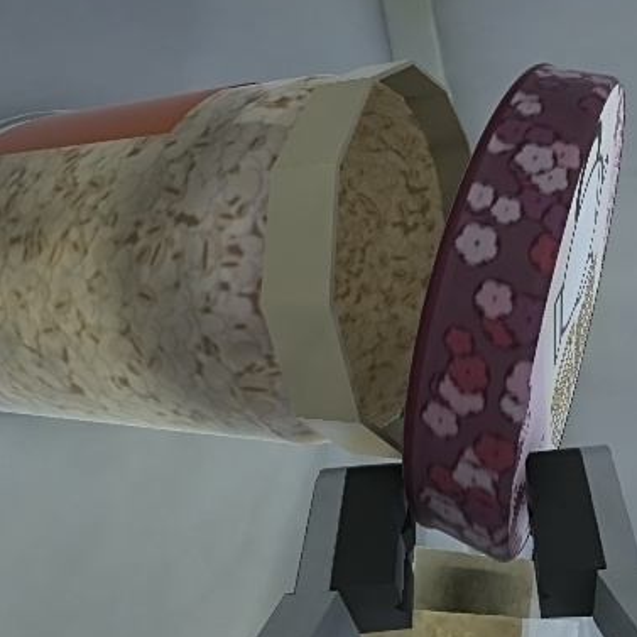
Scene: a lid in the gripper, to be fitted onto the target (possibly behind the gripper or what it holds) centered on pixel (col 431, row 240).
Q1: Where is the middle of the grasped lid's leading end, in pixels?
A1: (506, 273)
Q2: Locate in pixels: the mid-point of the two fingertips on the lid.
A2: (466, 465)
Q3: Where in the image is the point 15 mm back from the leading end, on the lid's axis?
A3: (567, 292)
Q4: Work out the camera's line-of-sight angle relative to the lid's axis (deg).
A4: 77°
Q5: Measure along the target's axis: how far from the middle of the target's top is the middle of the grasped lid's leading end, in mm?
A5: 19.8 mm
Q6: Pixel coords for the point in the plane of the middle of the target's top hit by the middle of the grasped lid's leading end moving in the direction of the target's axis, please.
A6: (431, 274)
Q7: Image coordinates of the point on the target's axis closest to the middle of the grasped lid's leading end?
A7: (504, 238)
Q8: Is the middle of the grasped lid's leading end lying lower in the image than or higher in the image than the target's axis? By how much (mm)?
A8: lower, 8.3 mm
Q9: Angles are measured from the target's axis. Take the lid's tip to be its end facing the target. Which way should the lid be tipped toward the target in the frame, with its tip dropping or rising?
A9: dropping
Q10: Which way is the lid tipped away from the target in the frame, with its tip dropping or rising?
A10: rising
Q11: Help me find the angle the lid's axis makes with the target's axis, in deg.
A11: 17°
